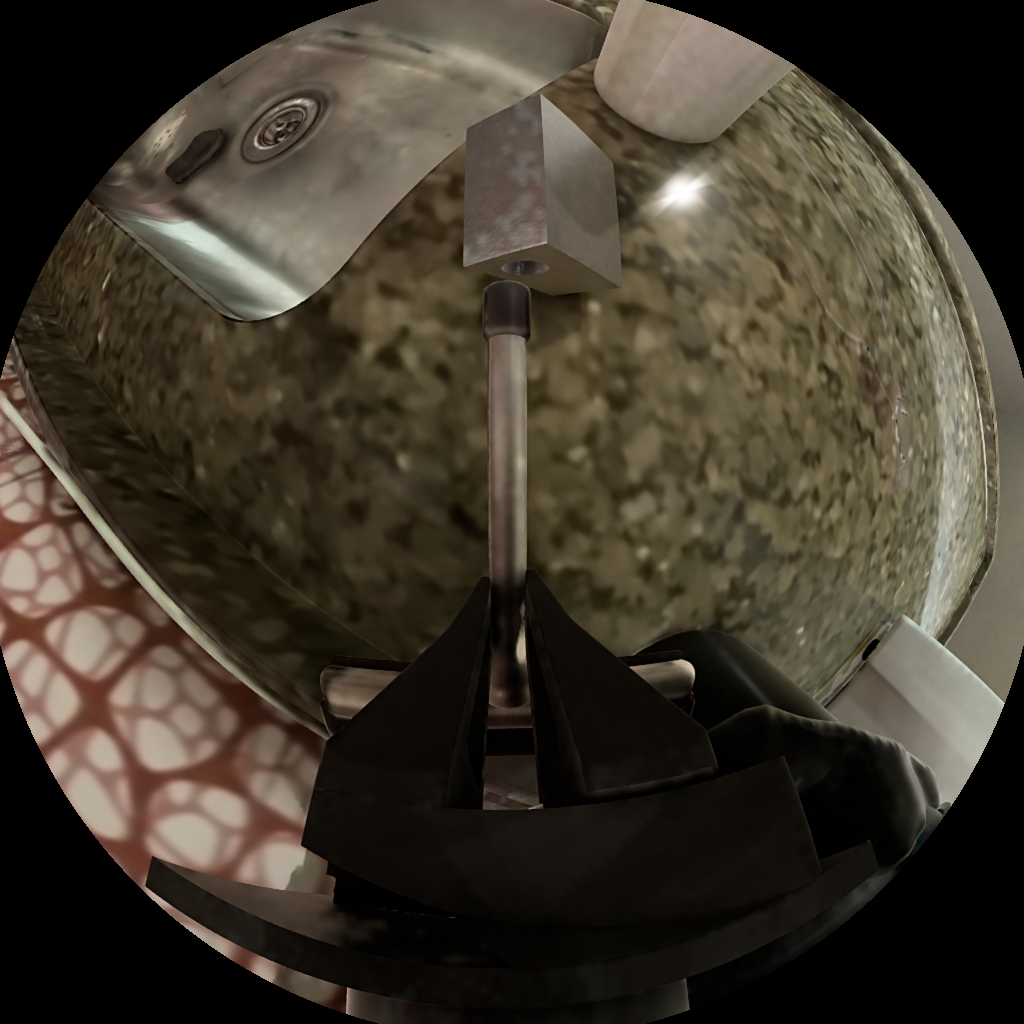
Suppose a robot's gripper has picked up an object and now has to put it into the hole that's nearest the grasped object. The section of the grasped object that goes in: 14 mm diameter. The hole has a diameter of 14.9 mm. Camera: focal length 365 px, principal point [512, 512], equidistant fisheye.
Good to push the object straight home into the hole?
Not yet. Swing the object's back end 11.5° away from the camera, pivoting on its leading end. Move the object 0.006 m right and 0.006 m away from the camera. Then slide it straight in.
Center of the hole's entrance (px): [525, 268]
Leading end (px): [506, 289]
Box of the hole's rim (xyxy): [501, 260, 548, 275]
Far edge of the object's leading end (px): [507, 299]
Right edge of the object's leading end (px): [530, 289]
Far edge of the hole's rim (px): [524, 275]
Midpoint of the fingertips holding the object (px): [507, 587]
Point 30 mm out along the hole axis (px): [526, 357]
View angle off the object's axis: 62.8°
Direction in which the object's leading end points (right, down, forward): [0.00, -0.99, -0.13]
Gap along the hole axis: 0.009 m
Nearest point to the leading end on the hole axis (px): [525, 293]
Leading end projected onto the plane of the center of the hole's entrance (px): [506, 262]
